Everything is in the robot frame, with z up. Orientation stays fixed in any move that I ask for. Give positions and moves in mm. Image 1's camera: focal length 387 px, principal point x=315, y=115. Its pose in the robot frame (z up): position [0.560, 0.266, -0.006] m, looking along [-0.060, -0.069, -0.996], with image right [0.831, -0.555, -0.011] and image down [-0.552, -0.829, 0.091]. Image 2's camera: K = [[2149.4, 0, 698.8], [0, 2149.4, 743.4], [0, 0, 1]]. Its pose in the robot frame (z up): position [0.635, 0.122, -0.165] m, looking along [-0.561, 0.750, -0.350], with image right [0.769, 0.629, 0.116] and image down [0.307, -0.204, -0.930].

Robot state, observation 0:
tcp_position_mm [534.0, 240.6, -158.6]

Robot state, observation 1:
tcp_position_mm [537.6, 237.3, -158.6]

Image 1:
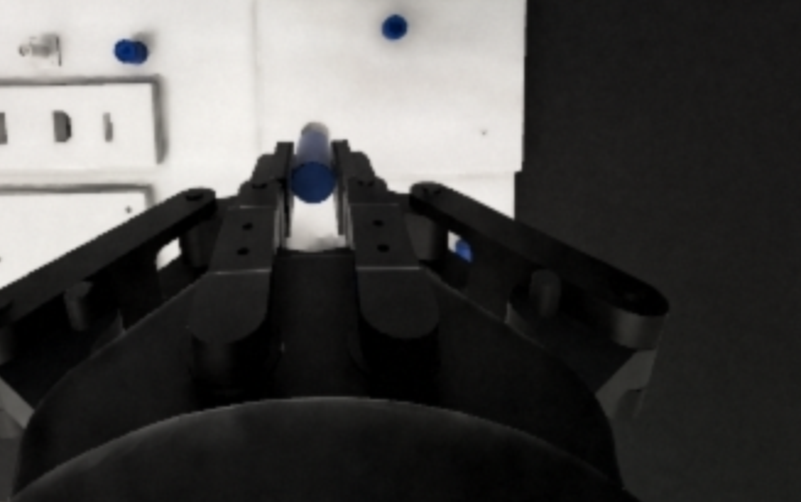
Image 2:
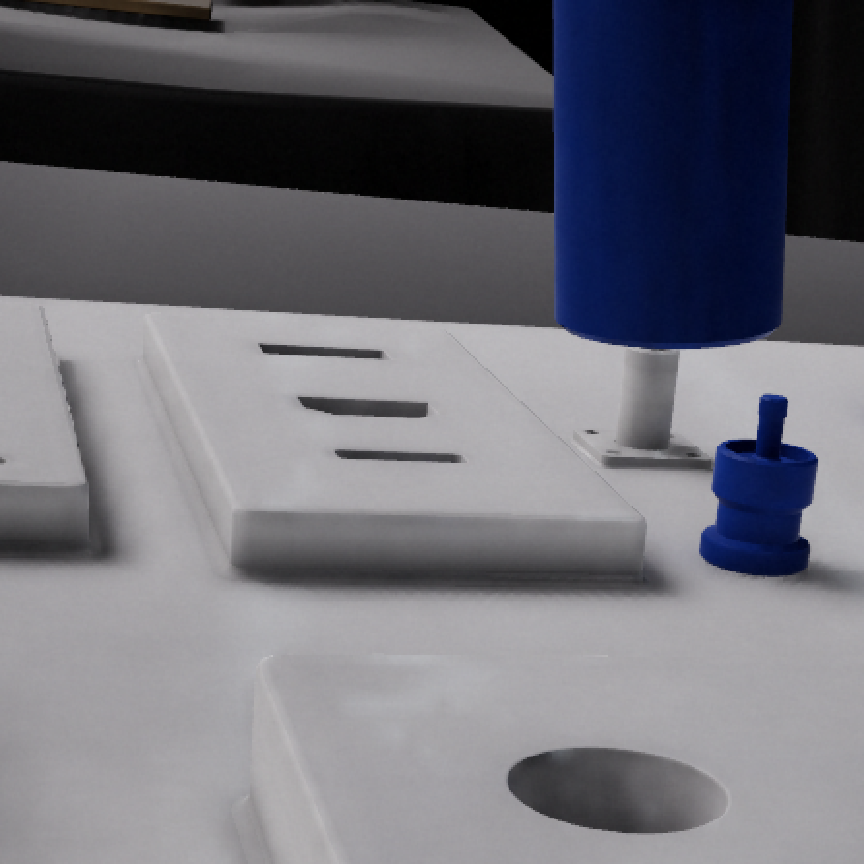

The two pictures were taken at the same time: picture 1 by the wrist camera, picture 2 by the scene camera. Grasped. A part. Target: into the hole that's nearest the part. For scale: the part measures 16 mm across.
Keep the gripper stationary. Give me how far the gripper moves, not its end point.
[0.0, 0.0, 0.0]
